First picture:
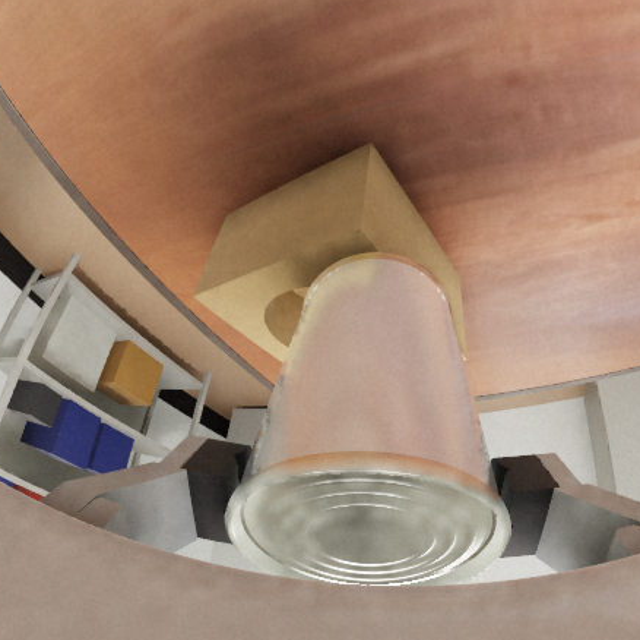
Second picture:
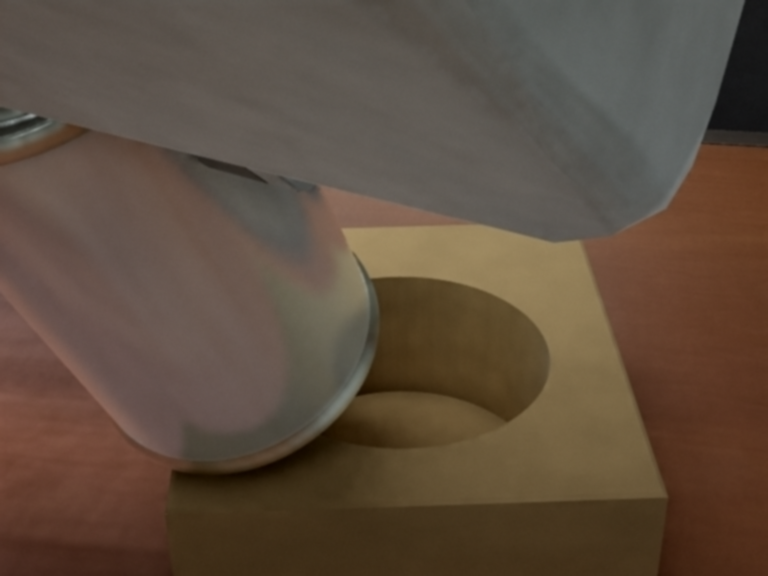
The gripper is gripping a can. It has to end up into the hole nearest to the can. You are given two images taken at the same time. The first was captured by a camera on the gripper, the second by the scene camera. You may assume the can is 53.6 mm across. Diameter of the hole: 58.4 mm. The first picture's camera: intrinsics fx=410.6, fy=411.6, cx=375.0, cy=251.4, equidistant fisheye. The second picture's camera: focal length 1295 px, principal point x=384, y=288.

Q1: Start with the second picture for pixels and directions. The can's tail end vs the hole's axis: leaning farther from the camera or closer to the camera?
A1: Closer
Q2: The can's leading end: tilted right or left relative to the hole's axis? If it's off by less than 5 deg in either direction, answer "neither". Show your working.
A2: Leading end at x=239, y=343
50 mm back along its center line: x=129, y=175
If it were straight, that would be at x=217, y=90
The difference has a component of 83.1 px left
At about 6.37 px/mm, that's 83.1 / 6.37 = 13.0 mm
Its tail end leans asin(13.0 / 50) = 15° that way, so its leading end points right
Answer: Right
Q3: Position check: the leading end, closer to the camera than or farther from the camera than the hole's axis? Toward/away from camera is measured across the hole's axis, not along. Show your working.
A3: The second picture: leading end at x=239, y=343, hole at x=401, y=354
The first picture: leading end at x=376, y=322, hole at x=331, y=329
Let g be the gap along the axis, d the offset away from the second picture's camera, and s the offset to the right in the second picture
s ≈ -30.6 mm
In the second picture it looks 2.2 mm out along the axis: 0.82 g + 0.57 d + 0.04 s = 2.2
In the first picture it looks 15.7 mm across the axis (right is positive): 0.65 d - 0.76 s = 15.7
Solving: g = 12.3 mm, d = -11.6 mm
Answer: Closer
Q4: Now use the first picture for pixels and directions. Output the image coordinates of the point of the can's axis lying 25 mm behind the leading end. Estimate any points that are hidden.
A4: x=375, y=363
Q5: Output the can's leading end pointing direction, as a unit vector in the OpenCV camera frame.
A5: [0.02, -0.34, 0.94]
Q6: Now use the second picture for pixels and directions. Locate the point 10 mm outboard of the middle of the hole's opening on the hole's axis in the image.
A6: x=401, y=311
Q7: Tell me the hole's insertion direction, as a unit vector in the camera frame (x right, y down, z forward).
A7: [0.01, 0.85, 0.53]
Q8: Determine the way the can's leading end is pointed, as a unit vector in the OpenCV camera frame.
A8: [0.25, 0.55, 0.80]
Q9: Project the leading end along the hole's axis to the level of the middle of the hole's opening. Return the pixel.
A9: x=243, y=396
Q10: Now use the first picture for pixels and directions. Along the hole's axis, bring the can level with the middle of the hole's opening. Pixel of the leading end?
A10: x=378, y=295
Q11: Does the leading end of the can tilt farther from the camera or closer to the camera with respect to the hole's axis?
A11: Farther
